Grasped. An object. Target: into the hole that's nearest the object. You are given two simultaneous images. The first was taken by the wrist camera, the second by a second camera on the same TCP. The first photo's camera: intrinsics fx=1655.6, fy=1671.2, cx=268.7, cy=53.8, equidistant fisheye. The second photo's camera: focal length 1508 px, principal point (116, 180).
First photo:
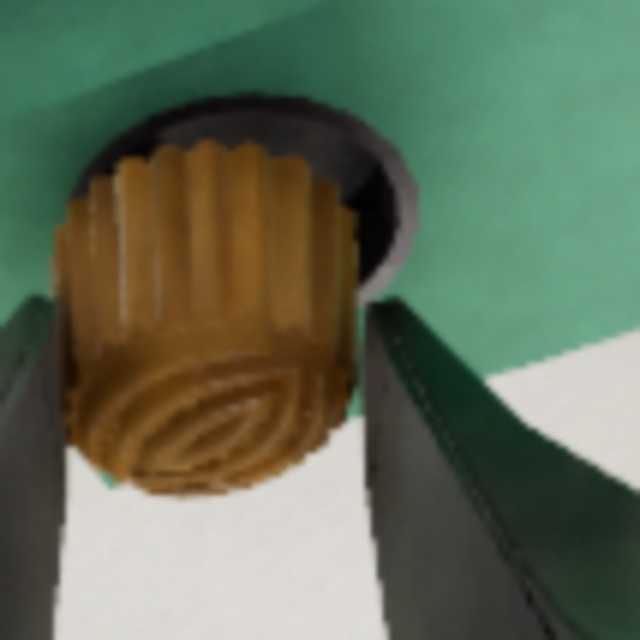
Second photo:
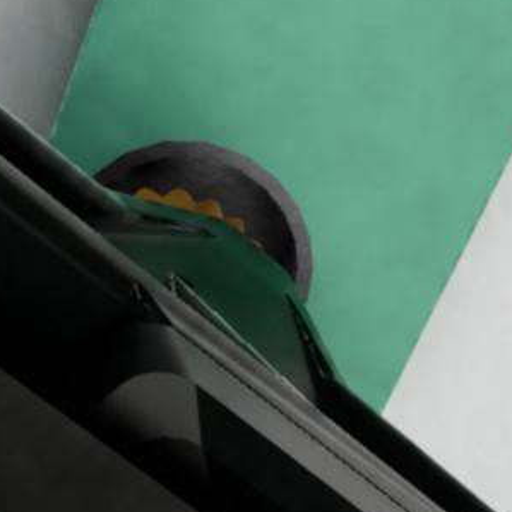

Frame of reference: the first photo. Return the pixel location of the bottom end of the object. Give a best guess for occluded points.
(203, 250)
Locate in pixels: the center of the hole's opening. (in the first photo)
(241, 229)
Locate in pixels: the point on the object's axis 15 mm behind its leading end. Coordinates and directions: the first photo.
(205, 374)
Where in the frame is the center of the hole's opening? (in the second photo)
(185, 265)
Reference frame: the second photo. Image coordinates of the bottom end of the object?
(163, 291)
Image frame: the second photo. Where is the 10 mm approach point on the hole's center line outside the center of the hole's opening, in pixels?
(180, 303)
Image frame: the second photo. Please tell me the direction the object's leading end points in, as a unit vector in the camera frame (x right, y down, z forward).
[0.08, -0.41, 0.91]
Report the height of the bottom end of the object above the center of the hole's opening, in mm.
3
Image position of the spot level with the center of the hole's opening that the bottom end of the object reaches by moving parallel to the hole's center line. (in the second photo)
(164, 281)
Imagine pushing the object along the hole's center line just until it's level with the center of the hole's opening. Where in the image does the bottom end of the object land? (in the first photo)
(203, 228)
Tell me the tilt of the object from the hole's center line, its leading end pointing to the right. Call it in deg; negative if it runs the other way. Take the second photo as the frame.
-1
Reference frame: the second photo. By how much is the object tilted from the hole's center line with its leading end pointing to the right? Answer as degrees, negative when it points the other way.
-1
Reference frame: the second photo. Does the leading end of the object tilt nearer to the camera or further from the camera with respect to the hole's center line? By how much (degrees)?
1 degree further
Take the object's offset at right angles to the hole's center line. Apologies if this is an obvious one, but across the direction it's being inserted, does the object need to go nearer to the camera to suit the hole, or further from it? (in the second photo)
nearer
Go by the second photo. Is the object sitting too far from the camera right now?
Yes
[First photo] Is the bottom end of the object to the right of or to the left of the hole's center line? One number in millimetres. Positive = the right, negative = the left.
-4
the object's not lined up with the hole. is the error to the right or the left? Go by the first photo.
to the left
